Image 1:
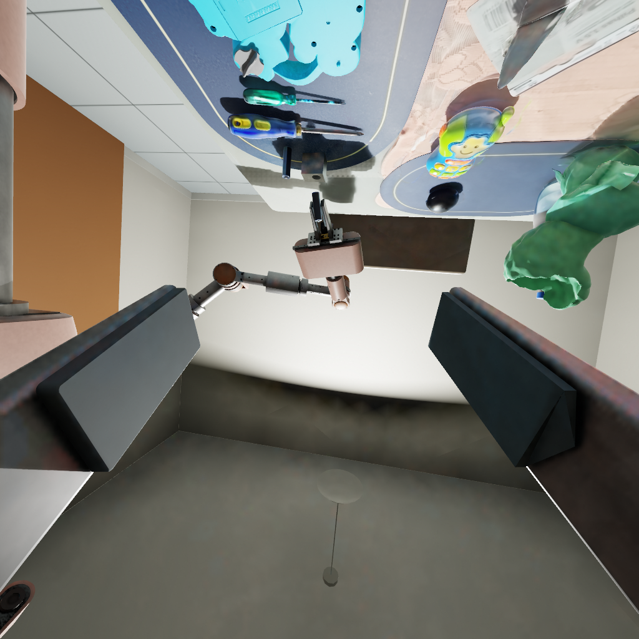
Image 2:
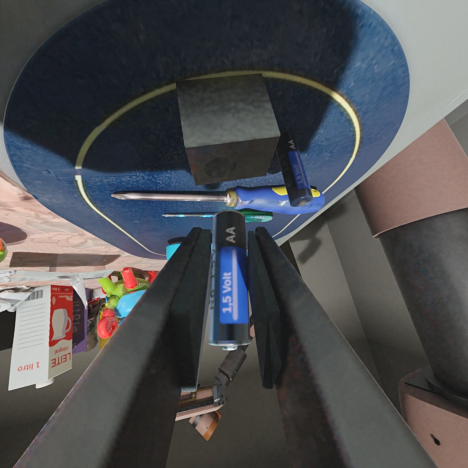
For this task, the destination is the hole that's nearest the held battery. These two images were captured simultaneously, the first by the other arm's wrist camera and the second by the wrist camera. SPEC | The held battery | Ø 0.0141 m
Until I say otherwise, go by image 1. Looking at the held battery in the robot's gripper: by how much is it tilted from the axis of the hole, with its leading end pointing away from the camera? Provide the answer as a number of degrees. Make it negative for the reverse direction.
-6

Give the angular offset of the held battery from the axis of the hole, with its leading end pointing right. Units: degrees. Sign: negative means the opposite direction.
-12

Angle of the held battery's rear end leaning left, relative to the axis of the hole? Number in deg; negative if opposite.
-12
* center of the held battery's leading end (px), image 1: [315, 192]
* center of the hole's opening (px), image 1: [316, 177]
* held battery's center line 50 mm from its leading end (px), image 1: [318, 221]
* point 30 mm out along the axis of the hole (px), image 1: [314, 194]
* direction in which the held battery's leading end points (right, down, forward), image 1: [-0.11, -0.98, -0.19]
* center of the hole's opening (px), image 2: [220, 168]
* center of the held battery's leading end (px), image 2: [229, 217]
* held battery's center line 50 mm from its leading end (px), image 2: [229, 348]
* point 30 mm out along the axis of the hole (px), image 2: [231, 225]
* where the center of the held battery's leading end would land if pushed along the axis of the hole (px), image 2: [219, 166]
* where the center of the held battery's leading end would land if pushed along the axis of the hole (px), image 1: [316, 177]

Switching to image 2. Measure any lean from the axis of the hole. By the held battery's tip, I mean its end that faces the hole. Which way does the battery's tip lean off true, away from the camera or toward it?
Away

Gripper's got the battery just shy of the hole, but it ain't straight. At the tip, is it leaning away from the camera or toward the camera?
Away
